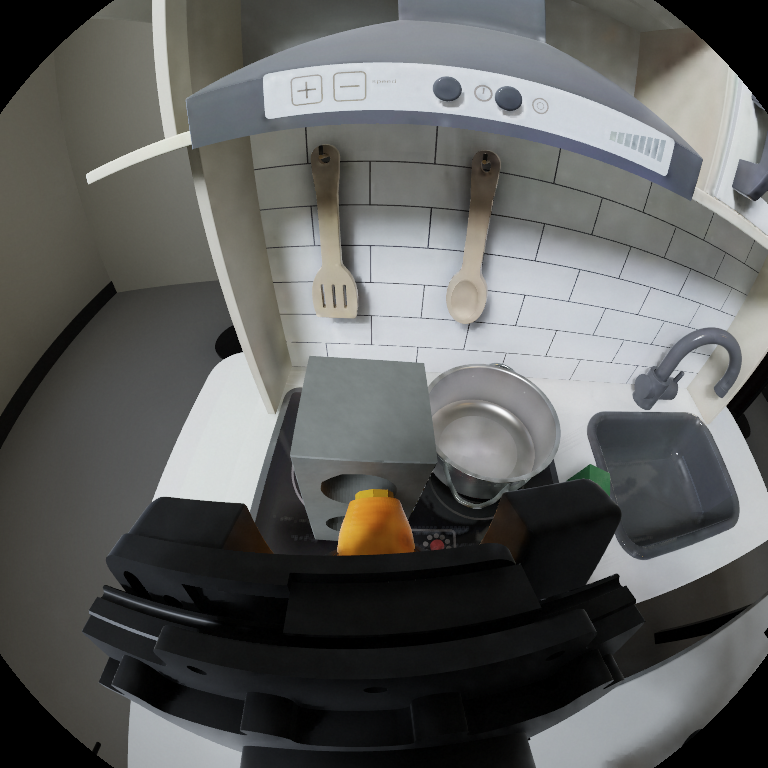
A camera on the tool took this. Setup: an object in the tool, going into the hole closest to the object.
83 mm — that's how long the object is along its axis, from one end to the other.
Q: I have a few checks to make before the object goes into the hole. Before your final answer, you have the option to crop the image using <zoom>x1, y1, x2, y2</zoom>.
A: <zoom>280, 410, 490, 620</zoom>
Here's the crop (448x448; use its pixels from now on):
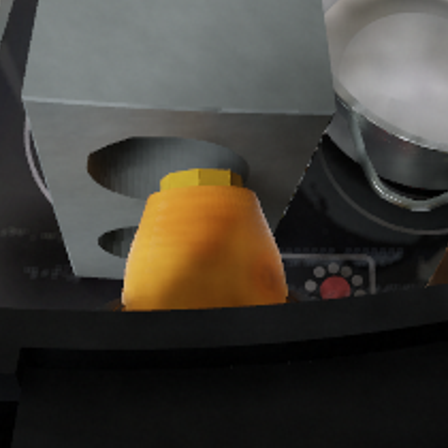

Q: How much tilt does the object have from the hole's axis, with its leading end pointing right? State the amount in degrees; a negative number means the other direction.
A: -1.7

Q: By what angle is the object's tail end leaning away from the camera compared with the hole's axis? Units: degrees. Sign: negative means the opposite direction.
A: 8.5

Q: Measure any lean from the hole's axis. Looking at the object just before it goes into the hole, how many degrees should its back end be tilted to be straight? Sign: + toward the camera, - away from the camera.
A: +8.5°
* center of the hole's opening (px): (167, 172)
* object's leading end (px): (201, 178)
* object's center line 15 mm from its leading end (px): (202, 241)
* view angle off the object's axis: 75.1 degrees
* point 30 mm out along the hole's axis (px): (164, 295)
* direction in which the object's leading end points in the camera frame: [-0.04, -0.83, 0.56]
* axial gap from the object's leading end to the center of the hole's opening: 2 mm
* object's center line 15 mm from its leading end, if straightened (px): (201, 238)
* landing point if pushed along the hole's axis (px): (201, 171)
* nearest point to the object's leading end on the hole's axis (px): (166, 179)
